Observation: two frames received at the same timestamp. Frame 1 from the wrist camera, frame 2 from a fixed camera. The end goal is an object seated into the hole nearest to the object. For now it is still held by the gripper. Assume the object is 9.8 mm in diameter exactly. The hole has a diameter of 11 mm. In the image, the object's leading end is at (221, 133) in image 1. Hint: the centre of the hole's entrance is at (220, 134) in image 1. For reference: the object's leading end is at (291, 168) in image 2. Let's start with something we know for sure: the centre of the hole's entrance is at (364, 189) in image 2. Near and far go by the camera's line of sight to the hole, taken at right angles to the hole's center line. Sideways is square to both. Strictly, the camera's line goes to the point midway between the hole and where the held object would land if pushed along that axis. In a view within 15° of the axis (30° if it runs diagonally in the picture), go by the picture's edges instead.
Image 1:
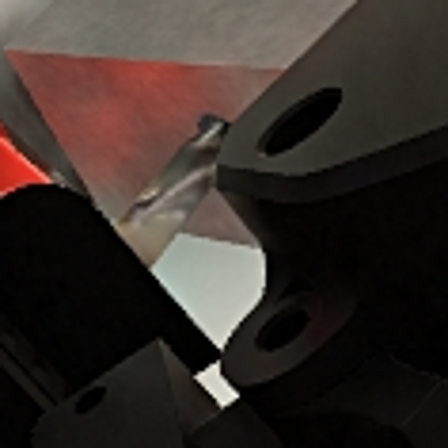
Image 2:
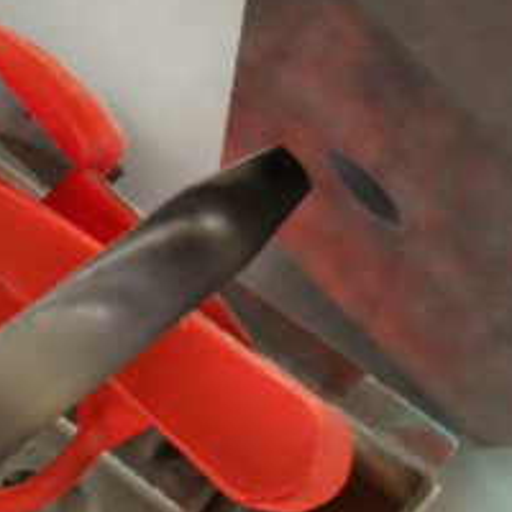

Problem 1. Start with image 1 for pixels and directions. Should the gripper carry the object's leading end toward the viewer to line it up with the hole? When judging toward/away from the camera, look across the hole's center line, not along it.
No
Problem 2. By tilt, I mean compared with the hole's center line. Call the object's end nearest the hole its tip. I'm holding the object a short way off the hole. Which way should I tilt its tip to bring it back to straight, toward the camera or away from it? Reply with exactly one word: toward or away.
toward
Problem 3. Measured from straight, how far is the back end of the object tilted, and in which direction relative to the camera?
9°, toward the camera
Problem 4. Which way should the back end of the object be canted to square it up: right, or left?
It should be canted left.
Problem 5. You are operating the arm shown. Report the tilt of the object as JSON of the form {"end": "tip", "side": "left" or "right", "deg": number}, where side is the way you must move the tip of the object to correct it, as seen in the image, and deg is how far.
{"end": "tip", "side": "right", "deg": 2}
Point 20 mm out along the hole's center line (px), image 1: (167, 197)
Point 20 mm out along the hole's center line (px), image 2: (232, 318)
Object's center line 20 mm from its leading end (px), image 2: (138, 288)
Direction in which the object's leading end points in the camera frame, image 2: [0.73, -0.62, 0.29]
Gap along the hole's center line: 5.9 mm
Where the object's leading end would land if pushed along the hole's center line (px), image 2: (332, 129)
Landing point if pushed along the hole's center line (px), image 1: (236, 114)
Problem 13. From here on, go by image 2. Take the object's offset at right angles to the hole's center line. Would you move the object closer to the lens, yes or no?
No
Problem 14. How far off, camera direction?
7.2 mm too close to the camera.
